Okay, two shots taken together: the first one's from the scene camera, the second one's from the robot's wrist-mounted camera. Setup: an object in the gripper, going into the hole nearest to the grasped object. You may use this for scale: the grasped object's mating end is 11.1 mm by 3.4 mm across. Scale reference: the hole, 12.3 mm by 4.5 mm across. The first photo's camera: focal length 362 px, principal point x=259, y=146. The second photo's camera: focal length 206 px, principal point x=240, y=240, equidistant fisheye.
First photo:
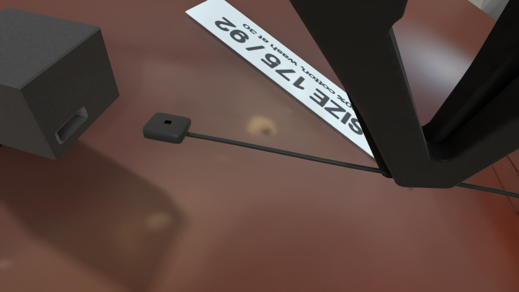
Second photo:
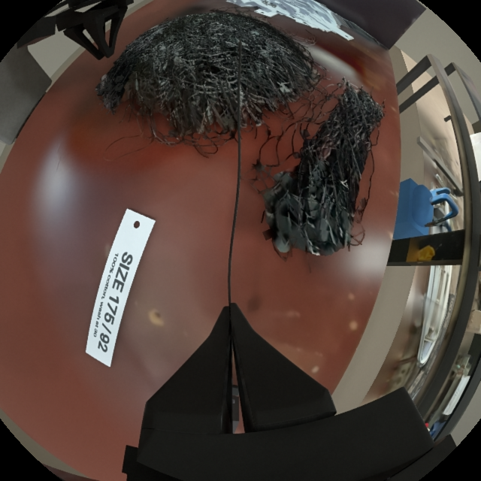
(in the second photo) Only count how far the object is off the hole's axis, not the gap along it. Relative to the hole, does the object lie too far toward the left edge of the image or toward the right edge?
It lies too far toward the right edge.
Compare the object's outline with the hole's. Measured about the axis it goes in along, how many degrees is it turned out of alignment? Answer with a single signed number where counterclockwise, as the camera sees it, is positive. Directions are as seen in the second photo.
-15 degrees
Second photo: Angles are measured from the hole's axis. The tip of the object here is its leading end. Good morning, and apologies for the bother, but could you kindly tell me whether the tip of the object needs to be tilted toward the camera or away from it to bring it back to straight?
Away
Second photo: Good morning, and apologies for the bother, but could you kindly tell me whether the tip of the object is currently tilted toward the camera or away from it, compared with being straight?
Toward
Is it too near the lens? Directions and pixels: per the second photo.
Yes
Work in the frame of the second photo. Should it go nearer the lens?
No
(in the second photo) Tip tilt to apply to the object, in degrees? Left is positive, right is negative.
+8°
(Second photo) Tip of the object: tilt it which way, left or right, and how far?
8° to the left
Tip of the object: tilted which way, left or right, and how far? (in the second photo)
8° to the right
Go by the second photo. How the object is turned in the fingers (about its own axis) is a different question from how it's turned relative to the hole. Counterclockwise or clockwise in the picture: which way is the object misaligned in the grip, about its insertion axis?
clockwise
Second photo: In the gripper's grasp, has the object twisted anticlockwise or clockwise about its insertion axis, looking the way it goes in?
Clockwise
